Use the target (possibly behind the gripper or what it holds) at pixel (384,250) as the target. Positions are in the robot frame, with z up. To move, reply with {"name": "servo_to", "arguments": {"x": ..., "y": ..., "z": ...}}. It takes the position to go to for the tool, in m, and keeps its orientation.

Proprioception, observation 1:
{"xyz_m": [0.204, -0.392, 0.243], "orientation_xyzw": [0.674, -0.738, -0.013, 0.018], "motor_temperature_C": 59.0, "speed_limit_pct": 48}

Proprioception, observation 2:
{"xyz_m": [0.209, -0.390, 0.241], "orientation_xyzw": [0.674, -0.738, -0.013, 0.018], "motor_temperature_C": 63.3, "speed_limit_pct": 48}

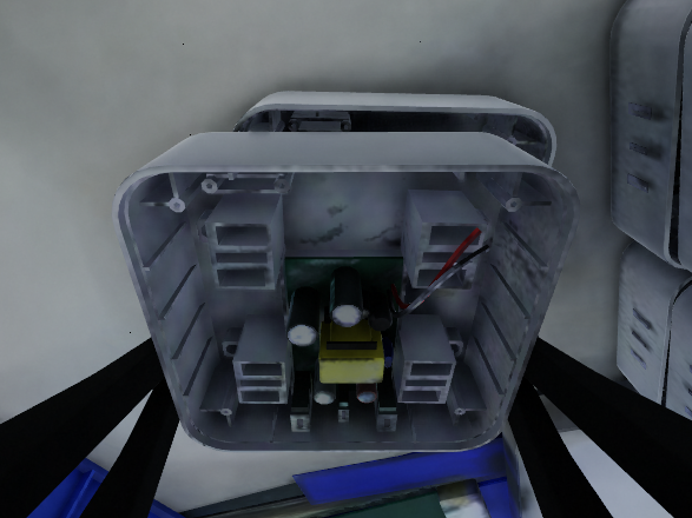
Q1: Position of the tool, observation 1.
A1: [0.204, -0.392, 0.243]
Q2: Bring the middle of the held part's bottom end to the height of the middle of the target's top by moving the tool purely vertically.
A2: {"name": "servo_to", "arguments": {"x": 0.209, "y": -0.390, "z": 0.232}}
